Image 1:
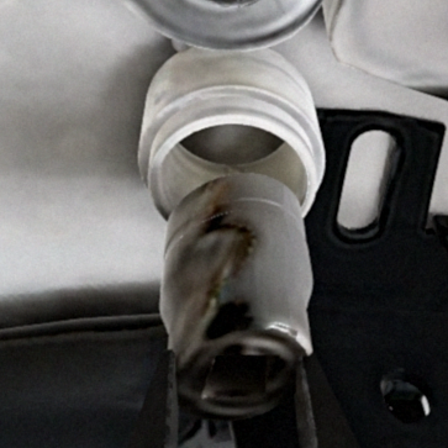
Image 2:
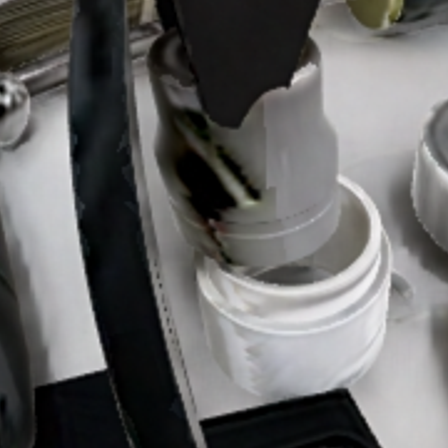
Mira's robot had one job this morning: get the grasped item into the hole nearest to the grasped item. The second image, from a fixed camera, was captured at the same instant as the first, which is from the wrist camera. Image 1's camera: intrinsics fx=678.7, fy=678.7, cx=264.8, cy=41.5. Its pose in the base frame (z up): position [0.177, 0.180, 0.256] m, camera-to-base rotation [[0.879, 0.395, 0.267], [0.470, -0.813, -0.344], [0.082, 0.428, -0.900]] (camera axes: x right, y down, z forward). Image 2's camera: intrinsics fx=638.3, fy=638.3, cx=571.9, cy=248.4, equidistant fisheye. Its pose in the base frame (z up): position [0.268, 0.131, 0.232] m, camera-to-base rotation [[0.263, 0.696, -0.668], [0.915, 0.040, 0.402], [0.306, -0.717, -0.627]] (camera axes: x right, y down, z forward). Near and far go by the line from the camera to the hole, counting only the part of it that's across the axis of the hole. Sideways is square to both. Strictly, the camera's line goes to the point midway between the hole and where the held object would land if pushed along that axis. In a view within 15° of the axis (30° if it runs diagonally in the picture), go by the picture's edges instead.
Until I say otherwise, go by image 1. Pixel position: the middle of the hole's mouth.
[232, 185]
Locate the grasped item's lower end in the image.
[232, 224]
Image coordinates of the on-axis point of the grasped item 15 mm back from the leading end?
[236, 312]
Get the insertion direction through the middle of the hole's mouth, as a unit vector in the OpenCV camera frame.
[-0.08, -0.43, 0.90]
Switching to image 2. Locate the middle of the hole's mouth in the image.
[290, 221]
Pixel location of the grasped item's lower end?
[256, 213]
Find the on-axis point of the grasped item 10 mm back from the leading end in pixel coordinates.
[249, 146]
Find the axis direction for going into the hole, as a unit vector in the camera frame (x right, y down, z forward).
[-0.31, 0.72, 0.63]
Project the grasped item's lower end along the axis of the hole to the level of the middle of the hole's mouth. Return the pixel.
[256, 230]
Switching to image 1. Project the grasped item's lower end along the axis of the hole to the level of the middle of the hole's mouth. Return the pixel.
[231, 211]
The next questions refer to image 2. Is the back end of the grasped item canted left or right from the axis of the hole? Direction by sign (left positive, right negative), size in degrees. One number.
+4
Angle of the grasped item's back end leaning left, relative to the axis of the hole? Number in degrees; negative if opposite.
+4
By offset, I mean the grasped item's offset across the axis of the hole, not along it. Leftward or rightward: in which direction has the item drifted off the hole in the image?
Leftward
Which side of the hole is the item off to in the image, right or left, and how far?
Left, 4.4 mm
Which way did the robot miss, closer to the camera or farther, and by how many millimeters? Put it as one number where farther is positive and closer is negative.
-1.6 mm
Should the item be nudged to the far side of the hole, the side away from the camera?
Yes
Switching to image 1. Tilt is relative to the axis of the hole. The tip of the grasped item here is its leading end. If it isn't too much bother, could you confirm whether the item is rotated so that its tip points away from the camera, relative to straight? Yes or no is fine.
No
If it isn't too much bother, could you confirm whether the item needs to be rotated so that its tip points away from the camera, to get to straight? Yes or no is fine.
Yes
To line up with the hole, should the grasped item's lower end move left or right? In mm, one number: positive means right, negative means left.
+0.4
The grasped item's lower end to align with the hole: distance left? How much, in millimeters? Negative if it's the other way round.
-0.4
